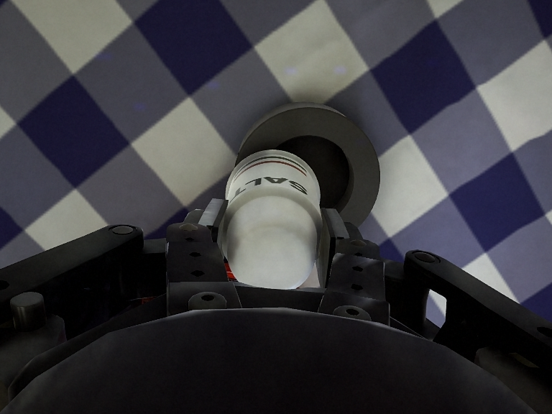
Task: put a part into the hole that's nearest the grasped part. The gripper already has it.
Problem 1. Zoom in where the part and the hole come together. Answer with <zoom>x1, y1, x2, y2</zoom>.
<zoom>160, 60, 440, 340</zoom>
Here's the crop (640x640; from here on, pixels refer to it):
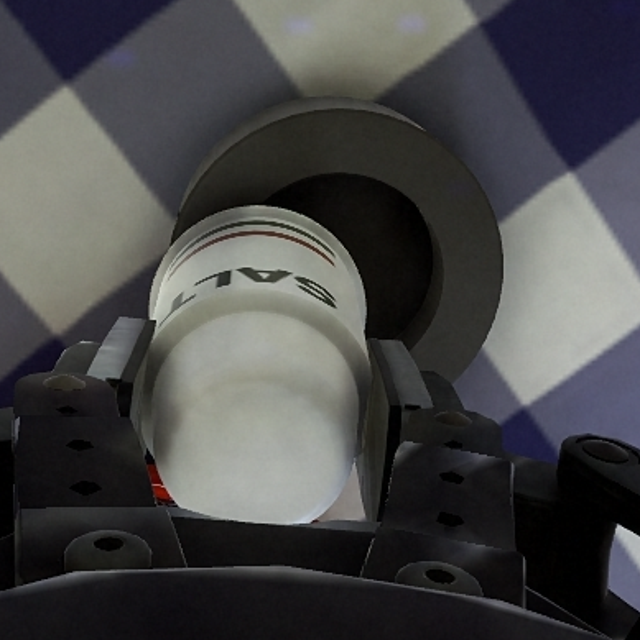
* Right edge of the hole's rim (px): (442, 259)
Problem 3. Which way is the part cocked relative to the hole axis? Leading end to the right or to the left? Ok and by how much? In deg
1 degree right
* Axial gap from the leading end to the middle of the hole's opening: 3.2 mm
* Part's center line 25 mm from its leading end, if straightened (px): (260, 349)
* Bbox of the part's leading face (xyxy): [151, 204, 364, 408]
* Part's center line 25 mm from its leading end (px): (256, 349)
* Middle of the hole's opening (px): (335, 280)
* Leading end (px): (257, 310)
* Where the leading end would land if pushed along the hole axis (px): (257, 305)
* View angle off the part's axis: 17 degrees
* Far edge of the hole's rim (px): (353, 379)
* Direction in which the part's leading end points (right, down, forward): [0.00, -0.32, 0.95]
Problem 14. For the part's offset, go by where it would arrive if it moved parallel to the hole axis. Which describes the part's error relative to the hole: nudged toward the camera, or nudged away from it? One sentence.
It's nudged away from the camera.
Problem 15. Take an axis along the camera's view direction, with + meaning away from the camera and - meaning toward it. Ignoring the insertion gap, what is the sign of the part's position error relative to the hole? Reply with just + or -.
+
